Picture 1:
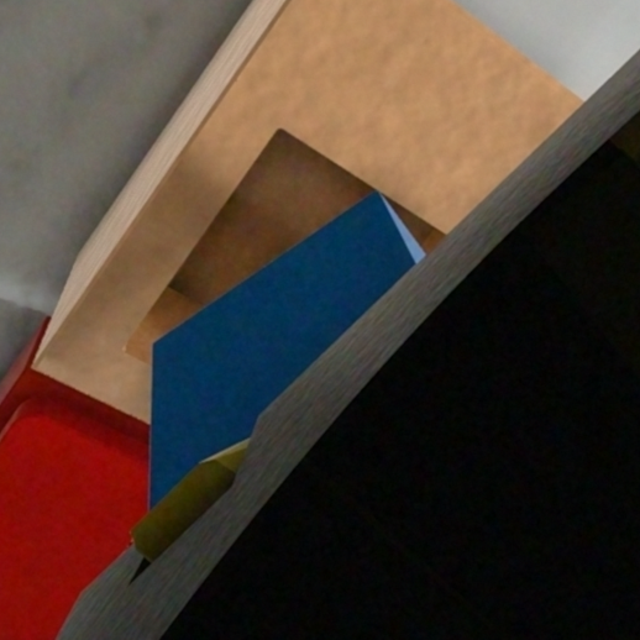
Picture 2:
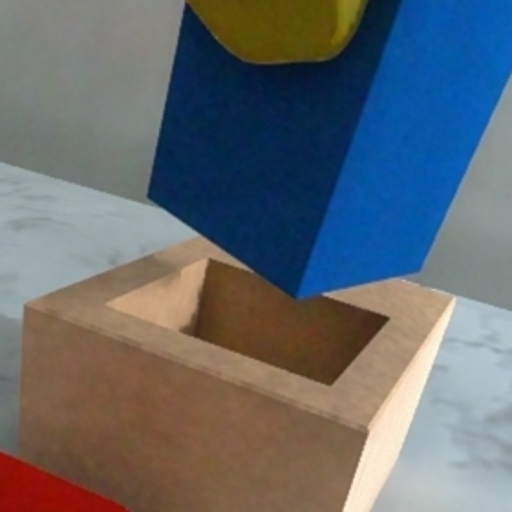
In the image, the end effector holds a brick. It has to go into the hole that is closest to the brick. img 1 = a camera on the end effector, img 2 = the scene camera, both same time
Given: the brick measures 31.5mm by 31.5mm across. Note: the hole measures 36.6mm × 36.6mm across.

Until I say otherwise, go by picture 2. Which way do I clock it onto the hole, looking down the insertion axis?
Counterclockwise
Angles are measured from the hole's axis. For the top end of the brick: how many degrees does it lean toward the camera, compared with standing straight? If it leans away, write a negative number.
+5.6°
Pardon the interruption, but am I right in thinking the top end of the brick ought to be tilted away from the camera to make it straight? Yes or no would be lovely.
Yes
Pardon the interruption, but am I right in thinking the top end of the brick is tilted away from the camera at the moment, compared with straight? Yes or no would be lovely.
No
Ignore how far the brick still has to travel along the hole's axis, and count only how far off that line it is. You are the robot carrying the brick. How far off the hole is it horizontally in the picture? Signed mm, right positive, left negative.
+2 mm
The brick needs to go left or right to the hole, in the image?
Left
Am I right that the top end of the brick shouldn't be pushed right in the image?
Yes
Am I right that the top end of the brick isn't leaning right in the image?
No
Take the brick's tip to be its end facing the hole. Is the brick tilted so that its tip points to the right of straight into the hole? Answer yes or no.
no
